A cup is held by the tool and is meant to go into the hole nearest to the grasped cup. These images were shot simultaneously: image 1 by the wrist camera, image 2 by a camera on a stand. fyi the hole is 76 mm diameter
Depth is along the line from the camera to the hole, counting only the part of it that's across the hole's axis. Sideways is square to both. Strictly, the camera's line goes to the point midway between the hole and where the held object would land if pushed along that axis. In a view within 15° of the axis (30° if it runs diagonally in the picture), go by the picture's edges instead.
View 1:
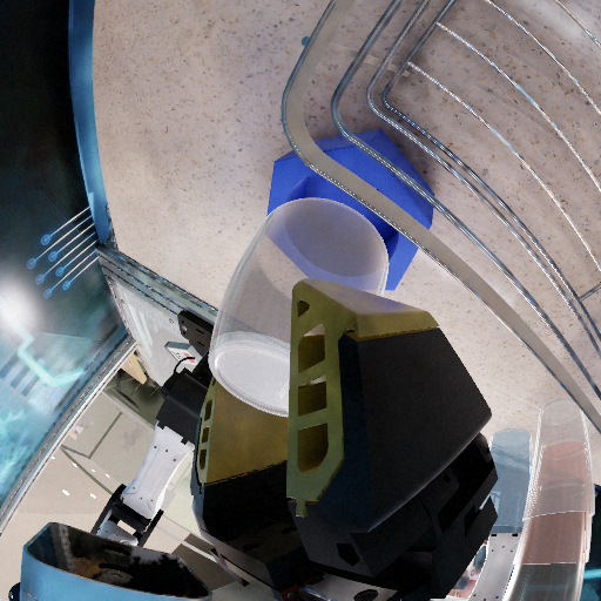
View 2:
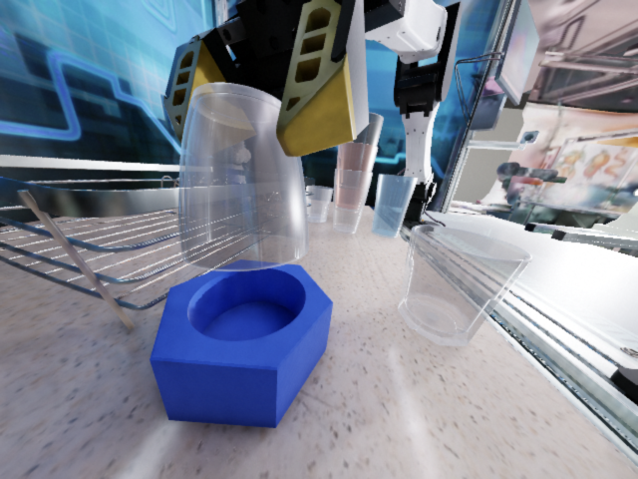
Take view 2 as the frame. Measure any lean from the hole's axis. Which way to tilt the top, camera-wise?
Toward the camera.
